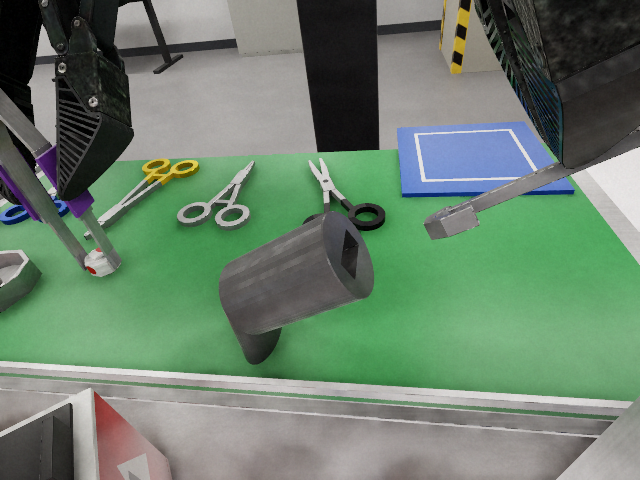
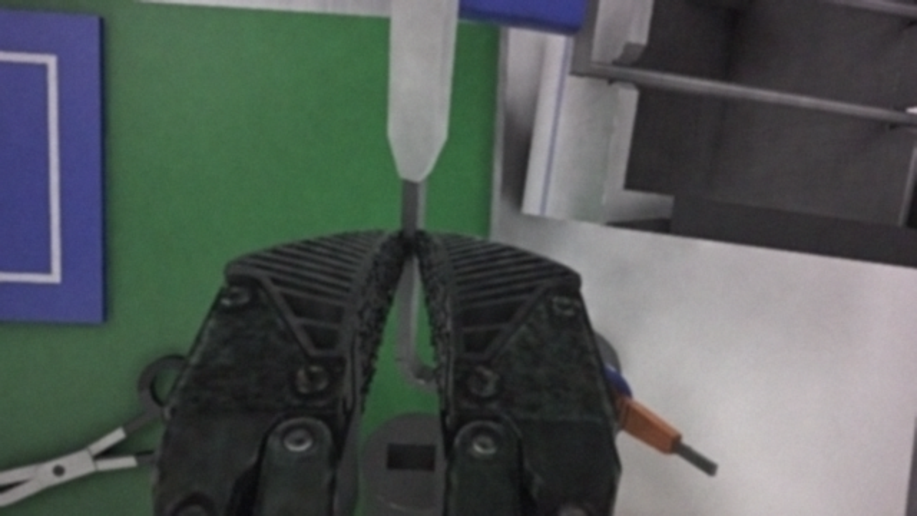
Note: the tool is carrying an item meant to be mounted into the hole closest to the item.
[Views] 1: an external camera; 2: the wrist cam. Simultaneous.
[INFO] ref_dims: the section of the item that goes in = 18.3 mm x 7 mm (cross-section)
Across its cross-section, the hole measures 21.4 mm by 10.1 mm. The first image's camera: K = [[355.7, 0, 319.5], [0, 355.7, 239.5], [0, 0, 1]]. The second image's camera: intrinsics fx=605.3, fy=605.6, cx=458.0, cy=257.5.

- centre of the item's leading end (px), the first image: (428, 228)
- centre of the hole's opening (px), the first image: (350, 253)
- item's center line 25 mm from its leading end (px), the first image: (498, 200)
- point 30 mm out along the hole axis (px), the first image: (418, 224)
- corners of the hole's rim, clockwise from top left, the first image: (345, 228), (358, 244), (355, 280), (340, 264)
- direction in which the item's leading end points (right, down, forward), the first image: [-0.79, 0.37, 0.48]
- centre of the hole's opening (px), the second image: (418, 457)
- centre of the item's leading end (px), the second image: (424, 382)
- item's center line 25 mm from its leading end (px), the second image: (429, 321)
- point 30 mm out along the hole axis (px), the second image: (424, 396)
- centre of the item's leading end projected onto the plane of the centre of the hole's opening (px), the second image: (418, 447)
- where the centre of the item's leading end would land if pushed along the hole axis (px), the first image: (355, 258)
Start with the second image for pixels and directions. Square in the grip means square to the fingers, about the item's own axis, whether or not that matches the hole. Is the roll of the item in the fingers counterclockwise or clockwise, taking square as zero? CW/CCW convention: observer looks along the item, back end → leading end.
clockwise
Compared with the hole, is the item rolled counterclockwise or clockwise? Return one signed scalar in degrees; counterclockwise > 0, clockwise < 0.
-25
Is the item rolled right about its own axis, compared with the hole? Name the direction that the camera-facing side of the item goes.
no
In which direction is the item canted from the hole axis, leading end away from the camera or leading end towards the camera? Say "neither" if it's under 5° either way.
neither
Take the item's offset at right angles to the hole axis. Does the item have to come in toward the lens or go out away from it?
in
